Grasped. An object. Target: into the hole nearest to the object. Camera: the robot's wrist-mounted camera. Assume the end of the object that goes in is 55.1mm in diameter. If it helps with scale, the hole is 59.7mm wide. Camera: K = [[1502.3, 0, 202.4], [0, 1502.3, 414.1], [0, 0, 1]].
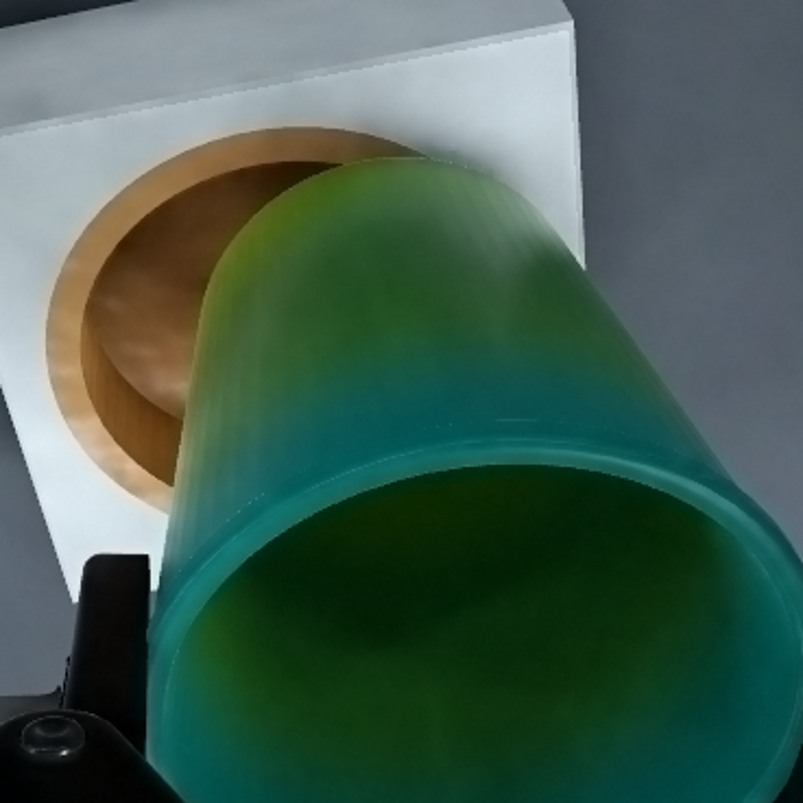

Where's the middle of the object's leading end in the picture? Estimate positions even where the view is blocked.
(386, 325)

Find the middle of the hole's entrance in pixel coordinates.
(290, 351)

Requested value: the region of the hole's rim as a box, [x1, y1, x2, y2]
[80, 162, 500, 512]

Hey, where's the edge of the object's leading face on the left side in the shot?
(204, 357)

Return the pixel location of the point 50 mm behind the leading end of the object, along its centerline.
(439, 551)

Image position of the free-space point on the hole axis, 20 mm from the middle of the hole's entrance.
(301, 436)

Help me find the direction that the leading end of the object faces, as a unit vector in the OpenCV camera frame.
[-0.01, -0.55, 0.83]

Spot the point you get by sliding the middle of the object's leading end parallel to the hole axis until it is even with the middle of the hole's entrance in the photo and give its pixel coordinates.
(384, 314)

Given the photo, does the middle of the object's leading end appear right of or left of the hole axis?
Right

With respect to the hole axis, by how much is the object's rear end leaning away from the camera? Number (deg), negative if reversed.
-3

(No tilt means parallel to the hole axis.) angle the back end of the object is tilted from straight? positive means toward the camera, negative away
+3°

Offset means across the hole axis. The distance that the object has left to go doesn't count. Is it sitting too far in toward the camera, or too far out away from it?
Too far in toward the camera

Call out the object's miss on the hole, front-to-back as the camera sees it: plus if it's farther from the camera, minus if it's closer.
-3.4 mm
